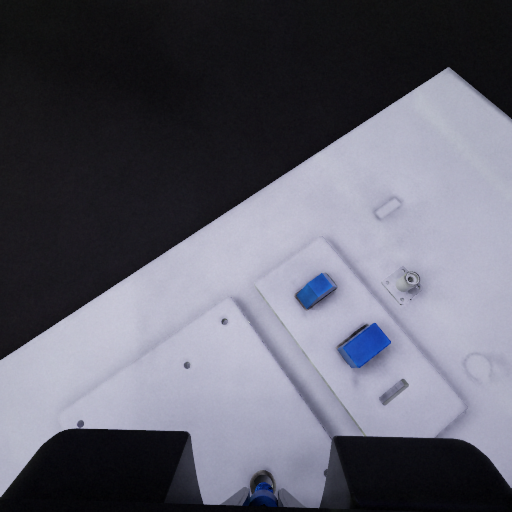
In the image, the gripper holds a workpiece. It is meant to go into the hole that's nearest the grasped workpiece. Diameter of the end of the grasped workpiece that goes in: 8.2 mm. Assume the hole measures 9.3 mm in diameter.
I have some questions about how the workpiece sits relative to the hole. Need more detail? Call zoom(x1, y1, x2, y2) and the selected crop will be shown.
zoom(230, 412, 330, 512)
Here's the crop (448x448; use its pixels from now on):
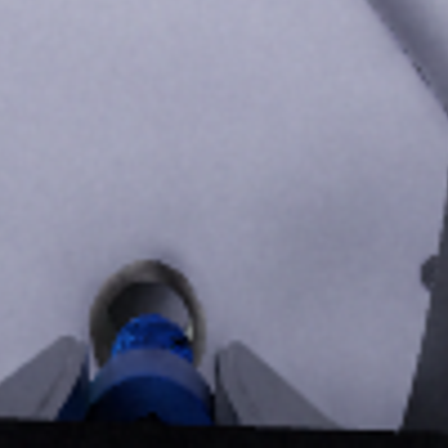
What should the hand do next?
Shift the workpiece 0.9 mm left and 1.6 mm down in the image. Then slide it straight in.
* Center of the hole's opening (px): (147, 329)
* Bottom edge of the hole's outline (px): (147, 380)
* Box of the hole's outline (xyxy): [104, 279, 190, 380]
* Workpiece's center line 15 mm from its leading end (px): (149, 411)
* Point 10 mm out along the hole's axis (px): (145, 359)
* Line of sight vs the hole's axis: 15°
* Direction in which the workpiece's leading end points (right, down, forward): [0.04, 0.33, 0.94]
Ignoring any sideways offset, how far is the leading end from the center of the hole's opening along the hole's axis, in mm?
Hard to tell from nearly end-on: roughly 11 to 32 mm. A look from the side would help.
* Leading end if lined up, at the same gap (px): (143, 379)
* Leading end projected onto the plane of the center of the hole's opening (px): (155, 312)
